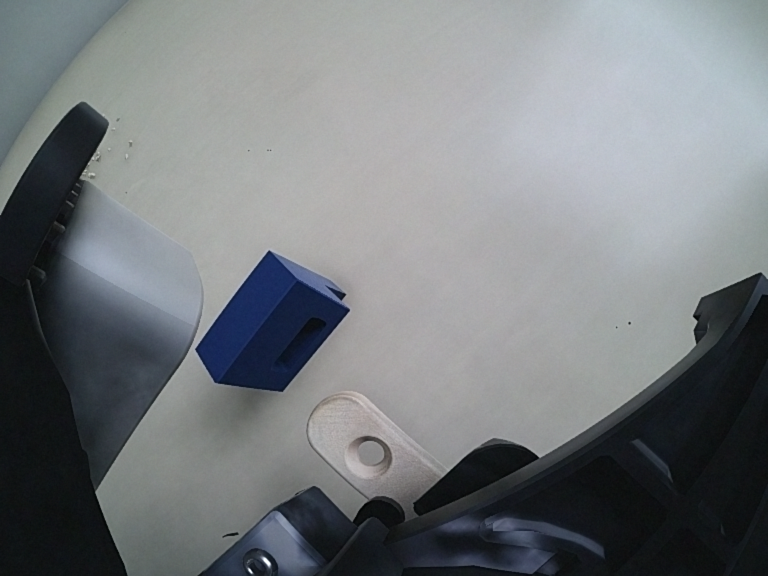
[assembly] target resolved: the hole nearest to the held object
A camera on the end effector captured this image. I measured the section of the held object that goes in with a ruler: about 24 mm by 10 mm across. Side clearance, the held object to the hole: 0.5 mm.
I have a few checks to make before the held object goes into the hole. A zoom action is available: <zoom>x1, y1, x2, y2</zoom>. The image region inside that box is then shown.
<zoom>170, 260, 440, 530</zoom>
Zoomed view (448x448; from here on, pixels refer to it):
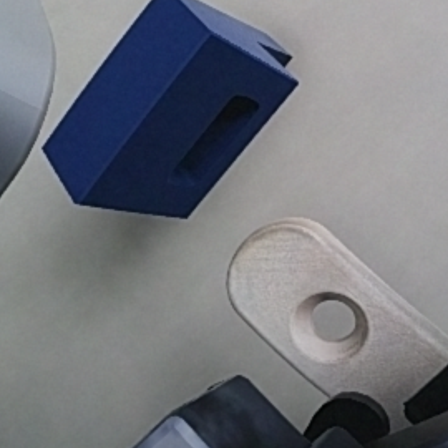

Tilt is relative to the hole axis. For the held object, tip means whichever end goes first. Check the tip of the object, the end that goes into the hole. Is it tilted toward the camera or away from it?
Toward the camera

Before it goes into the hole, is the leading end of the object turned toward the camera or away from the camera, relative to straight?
toward

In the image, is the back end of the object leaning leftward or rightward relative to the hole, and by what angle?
Rightward, 3°

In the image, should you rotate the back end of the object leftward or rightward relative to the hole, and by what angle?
Leftward, 3°
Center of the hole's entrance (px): [213, 143]
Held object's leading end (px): [247, 237]
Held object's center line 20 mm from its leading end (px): [321, 308]
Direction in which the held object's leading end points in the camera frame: [-0.72, -0.67, 0.17]
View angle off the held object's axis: 85 deg
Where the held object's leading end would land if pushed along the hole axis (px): [187, 167]
